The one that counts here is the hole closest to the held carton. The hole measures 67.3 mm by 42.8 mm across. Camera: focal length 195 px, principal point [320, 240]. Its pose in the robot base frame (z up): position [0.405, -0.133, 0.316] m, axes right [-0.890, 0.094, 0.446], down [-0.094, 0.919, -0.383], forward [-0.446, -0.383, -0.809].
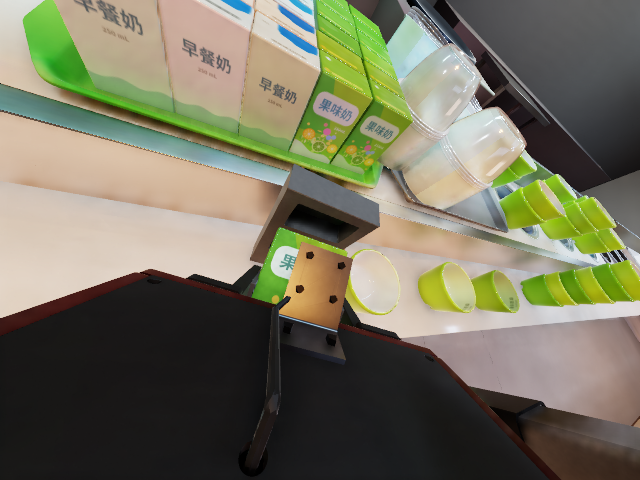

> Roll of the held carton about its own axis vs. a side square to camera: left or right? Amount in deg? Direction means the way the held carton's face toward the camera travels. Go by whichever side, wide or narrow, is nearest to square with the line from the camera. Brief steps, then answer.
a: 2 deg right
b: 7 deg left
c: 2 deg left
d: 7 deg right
Across its leading end, its midline runs from [276, 236] to [339, 258]
Square to the camera, that would run from [276, 238] to [341, 257]
So it's rolled about 7° right
Answer: d
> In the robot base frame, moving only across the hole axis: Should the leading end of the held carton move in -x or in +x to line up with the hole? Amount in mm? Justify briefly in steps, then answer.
Move right ≈ 8.3 mm, along [-0.91, 0.22, 0.36]
Move away from the camera ≈ -1.2 mm, along [-0.35, 0.08, -0.93]
x: 8.3 × -0.91 + -1.2 × -0.35 = -7.1 mm
Answer: -x, 7.1 mm
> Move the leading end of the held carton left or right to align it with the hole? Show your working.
Leading end at [309, 248], hole at [320, 226]
Gap along the axis ≈ 25.5 mm
Pushed straight in, it lands at [312, 225]
Its miss has a component of 8.1 px left
Scale that way ≈ 0.98 px/mm
Offset = 8.1 / 0.98 = 8.3 mm
Answer: Right
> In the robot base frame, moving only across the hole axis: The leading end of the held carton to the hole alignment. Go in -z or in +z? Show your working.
Move right ≈ 8.3 mm, along [-0.91, 0.22, 0.36]
Move away from the camera ≈ -1.2 mm, along [-0.35, 0.08, -0.93]
z: 8.3 × 0.36 + -1.2 × -0.93 = 4.1 mm
Answer: +z
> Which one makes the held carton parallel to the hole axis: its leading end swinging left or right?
Left
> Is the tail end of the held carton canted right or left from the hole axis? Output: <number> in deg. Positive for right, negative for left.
-7
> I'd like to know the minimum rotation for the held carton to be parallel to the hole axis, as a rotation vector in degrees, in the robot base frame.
[1, 0, 7]
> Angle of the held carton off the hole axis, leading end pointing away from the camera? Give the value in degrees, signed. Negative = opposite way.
1
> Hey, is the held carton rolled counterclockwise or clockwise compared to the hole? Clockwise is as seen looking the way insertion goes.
Counterclockwise
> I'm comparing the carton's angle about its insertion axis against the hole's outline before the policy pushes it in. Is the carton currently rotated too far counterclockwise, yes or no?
Yes.
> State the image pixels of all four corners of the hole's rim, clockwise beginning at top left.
[297, 202], [360, 228], [337, 243], [283, 224]
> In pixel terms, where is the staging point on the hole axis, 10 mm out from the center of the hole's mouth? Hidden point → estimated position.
[319, 234]
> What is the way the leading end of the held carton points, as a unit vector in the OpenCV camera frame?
[0.23, -0.84, 0.49]
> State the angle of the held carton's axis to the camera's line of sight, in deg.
64 deg
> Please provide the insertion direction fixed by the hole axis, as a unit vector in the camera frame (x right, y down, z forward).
[0.11, -0.87, 0.48]
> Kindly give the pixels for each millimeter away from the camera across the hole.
0.5
